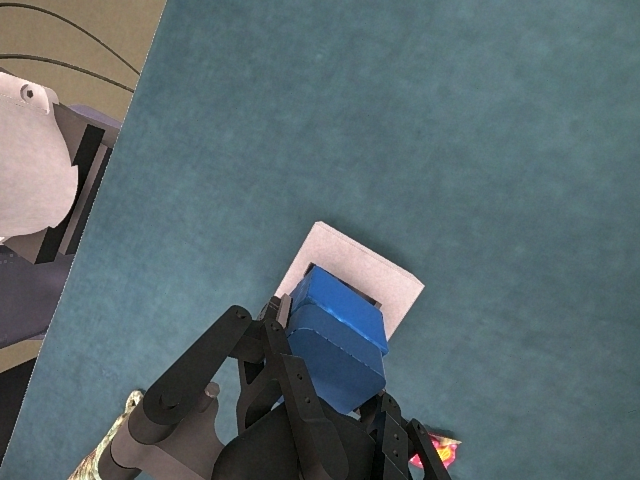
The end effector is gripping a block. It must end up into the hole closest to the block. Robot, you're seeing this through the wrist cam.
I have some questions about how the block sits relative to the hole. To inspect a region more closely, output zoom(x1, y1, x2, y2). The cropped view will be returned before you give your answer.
zoom(220, 210, 440, 430)
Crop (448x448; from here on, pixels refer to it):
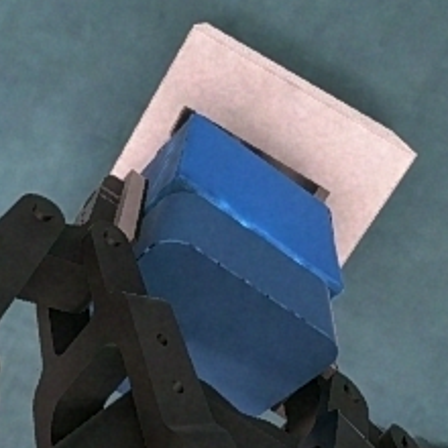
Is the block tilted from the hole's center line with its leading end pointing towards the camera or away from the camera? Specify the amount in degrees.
Towards, 16.3°
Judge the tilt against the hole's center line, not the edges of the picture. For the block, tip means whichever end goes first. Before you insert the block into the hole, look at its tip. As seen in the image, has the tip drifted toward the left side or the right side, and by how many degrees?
The left side, 5.5 degrees
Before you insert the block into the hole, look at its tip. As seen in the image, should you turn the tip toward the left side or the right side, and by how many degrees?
The right side, 5.5 degrees
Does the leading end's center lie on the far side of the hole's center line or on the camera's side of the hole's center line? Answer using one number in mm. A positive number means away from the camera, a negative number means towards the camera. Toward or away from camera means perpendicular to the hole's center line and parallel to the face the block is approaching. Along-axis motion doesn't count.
-7.9
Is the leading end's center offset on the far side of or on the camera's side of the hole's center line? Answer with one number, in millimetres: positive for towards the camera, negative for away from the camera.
7.9
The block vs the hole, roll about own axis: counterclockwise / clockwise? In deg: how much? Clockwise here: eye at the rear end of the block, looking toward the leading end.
Clockwise, 9.4°
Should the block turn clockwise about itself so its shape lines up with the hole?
No
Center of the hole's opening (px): (215, 216)
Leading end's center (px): (211, 212)
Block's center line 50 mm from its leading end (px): (195, 329)
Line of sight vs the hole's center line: 24.0°
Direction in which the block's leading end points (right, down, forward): [0.10, -0.38, 0.92]
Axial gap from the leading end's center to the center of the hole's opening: 15.7 mm
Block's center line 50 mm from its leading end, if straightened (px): (190, 284)
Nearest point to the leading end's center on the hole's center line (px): (210, 233)
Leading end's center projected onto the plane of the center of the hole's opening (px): (215, 197)
